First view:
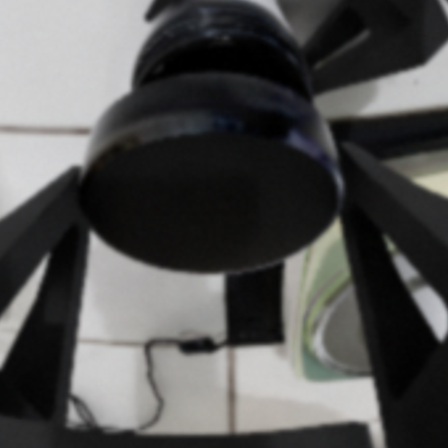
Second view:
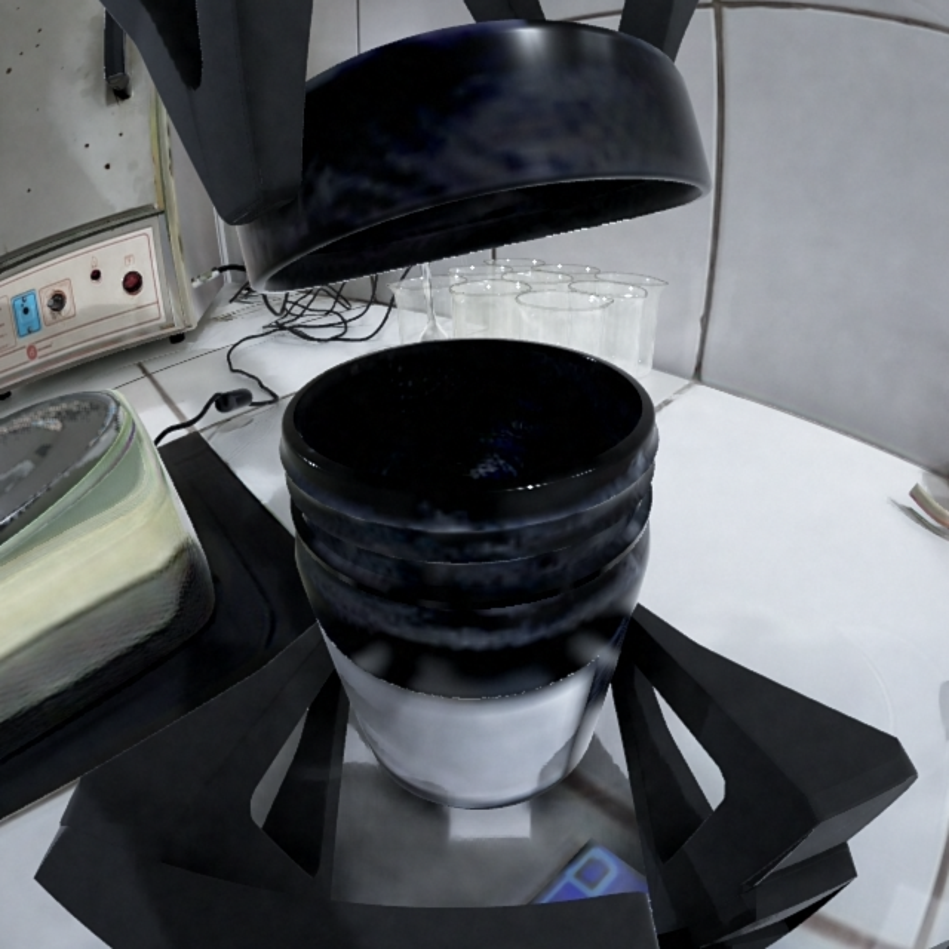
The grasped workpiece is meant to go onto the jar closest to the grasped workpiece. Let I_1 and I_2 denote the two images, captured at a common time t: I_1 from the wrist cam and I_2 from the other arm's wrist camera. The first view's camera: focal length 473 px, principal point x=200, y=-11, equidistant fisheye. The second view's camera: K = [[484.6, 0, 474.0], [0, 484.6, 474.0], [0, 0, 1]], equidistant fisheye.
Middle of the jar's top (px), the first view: x=222, y=125
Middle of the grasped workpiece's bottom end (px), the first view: x=210, y=166
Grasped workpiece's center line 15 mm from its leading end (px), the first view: x=212, y=212
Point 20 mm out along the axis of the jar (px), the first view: x=223, y=161
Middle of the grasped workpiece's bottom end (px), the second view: x=481, y=234
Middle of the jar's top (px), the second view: x=466, y=387
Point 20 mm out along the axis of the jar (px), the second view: x=461, y=257
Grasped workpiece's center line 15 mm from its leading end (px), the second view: x=458, y=140
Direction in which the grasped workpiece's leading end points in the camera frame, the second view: [0.22, 0.90, 0.36]
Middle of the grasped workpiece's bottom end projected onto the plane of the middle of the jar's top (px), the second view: x=485, y=382
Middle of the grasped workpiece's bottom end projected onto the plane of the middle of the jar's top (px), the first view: x=210, y=123
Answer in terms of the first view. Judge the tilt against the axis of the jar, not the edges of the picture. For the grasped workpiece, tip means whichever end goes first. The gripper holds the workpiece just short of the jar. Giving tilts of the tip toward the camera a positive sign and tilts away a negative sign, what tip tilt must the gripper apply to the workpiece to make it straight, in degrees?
-15°
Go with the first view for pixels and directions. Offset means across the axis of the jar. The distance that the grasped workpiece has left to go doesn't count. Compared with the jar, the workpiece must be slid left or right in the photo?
Right
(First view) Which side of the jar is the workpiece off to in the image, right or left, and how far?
Left, 4 mm
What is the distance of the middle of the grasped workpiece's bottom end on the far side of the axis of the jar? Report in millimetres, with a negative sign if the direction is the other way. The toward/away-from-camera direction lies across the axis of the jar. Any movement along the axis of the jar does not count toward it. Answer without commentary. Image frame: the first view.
-1
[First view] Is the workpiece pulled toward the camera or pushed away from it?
pulled
